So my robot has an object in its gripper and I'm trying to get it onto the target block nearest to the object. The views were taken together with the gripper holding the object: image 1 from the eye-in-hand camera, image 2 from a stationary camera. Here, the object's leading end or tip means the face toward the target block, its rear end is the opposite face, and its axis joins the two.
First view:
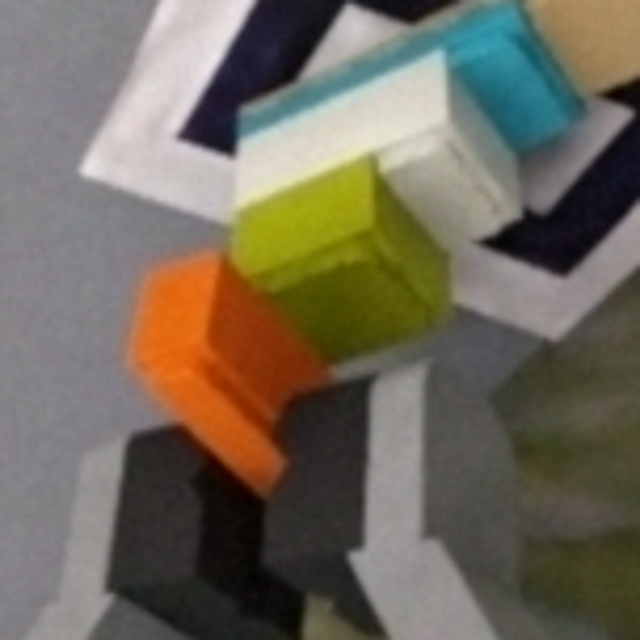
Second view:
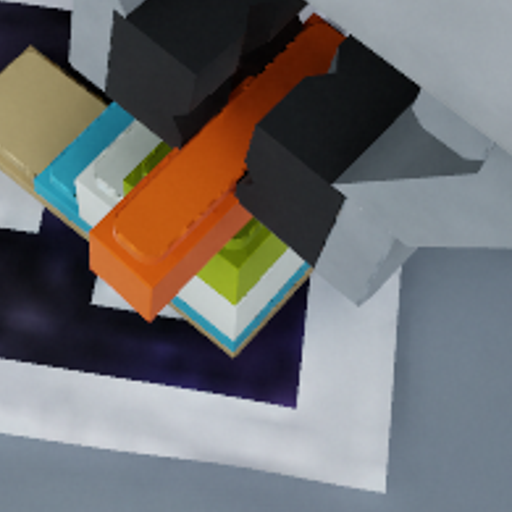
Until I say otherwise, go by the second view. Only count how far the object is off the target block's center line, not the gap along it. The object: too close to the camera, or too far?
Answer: Too close
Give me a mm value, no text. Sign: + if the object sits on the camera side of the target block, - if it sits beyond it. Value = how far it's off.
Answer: 6
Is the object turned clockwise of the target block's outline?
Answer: Yes.
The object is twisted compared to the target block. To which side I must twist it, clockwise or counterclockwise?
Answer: Counterclockwise
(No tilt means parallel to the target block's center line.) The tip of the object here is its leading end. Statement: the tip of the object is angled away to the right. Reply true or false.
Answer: false
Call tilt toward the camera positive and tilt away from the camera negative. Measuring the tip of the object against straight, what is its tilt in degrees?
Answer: -4°
